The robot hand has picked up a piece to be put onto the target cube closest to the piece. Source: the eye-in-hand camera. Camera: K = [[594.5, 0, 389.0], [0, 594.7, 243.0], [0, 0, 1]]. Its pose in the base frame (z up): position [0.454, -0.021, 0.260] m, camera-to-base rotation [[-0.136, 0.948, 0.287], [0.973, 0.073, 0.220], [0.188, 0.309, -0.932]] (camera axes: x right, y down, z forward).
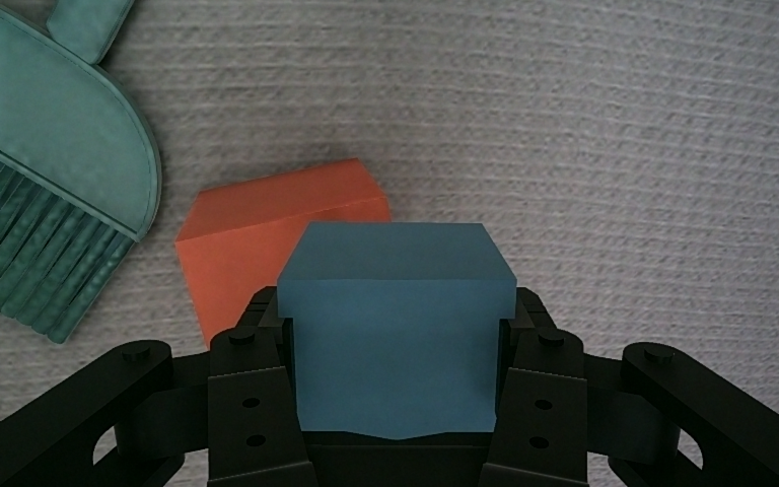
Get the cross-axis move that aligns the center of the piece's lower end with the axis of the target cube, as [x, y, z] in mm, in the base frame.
[16.9, -23.7, 0.0]

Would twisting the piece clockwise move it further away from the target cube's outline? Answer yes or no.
Yes

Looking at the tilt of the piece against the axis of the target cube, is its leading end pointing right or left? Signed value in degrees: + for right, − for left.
10

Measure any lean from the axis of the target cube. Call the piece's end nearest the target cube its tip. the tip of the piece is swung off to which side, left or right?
right

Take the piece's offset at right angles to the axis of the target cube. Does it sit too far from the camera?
No.

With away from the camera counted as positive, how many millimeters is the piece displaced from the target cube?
-7.0 mm

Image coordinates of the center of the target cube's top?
(305, 313)

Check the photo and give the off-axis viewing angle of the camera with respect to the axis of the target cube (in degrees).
25

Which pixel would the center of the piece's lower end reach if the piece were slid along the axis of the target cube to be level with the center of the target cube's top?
(379, 271)

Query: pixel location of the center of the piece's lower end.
(395, 303)

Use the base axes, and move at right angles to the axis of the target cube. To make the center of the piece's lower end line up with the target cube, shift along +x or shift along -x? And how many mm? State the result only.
16.9 mm +x

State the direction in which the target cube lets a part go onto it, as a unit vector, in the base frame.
[0.00, 0.00, -1.00]

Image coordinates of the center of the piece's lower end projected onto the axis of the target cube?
(310, 351)

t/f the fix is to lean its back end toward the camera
false

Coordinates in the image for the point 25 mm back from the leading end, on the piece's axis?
(395, 338)
